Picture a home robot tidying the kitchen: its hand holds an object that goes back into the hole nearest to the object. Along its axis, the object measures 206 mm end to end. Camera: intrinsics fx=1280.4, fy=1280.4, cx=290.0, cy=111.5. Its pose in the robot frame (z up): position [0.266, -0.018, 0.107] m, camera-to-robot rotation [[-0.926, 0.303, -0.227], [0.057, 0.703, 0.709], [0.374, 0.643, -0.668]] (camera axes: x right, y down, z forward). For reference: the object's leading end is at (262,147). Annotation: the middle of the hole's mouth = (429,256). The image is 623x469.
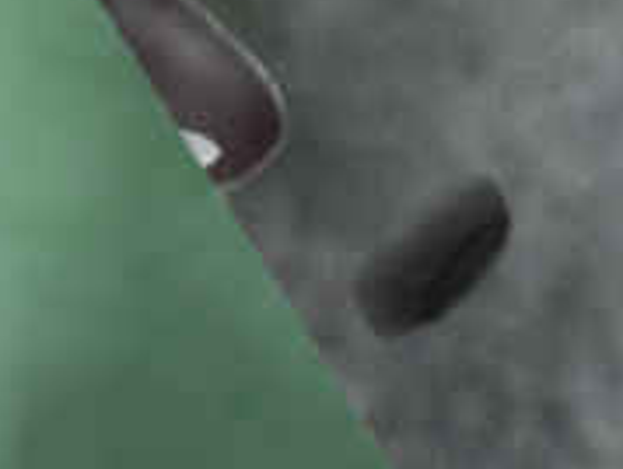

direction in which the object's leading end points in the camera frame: [0.74, 0.32, 0.59]
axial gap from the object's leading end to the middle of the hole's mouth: 19.8 mm
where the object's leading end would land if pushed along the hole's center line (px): (412,201)
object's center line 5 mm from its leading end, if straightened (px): (219,131)

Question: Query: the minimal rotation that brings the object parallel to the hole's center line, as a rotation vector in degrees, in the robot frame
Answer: [-3, -4, -1]

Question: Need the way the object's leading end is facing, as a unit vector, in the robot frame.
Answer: [-0.72, 0.69, 0.09]

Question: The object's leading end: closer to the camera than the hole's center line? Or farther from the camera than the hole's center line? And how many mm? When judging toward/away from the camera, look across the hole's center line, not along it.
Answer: farther, 4.2 mm

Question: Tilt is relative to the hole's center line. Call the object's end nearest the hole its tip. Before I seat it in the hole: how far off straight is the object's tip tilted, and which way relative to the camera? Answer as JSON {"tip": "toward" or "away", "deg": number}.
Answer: {"tip": "toward", "deg": 5}

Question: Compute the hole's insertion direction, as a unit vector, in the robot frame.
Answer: [-0.71, 0.70, 0.00]
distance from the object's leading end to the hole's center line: 6.0 mm
